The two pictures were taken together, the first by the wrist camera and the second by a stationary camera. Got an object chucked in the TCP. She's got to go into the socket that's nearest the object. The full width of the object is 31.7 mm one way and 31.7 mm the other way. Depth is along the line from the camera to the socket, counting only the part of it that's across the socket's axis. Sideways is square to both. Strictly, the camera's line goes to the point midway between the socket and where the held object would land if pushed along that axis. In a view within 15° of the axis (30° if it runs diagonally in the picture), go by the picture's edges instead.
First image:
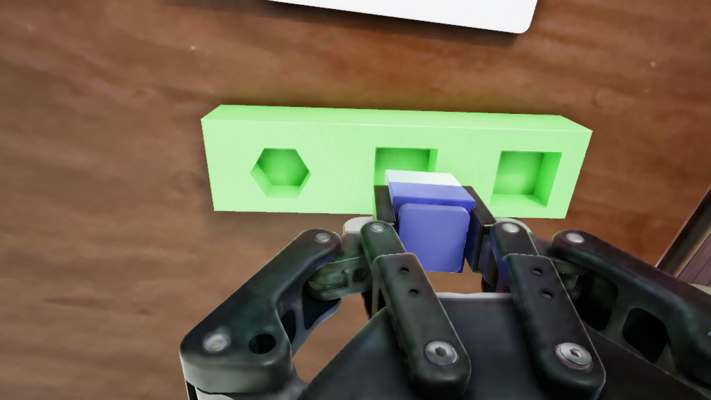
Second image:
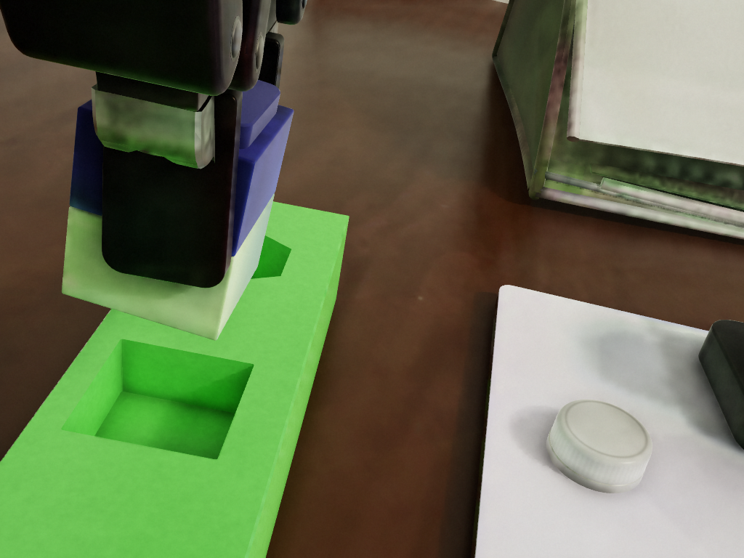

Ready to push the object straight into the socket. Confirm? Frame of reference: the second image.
Not yet. Swing the object's rear end 6° left, pivoting on its leading end. Then guide it straight in.
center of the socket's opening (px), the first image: (404, 177)
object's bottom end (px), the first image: (414, 202)
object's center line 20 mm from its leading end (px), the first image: (421, 217)
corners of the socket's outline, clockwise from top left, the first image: (375, 147), (438, 148), (430, 204), (372, 203)
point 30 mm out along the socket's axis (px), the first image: (412, 200)
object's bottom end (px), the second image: (167, 279)
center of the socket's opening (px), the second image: (165, 394)
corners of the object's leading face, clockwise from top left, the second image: (126, 226), (257, 267), (216, 342), (60, 294)
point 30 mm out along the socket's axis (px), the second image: (168, 287)
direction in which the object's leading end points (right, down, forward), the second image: [-0.27, 0.83, 0.49]
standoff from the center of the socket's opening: 33 mm
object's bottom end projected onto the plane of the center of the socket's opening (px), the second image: (164, 396)
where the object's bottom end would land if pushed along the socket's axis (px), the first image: (405, 176)

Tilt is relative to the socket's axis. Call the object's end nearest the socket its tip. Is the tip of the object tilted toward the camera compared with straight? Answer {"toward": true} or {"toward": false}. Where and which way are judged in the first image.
{"toward": false}
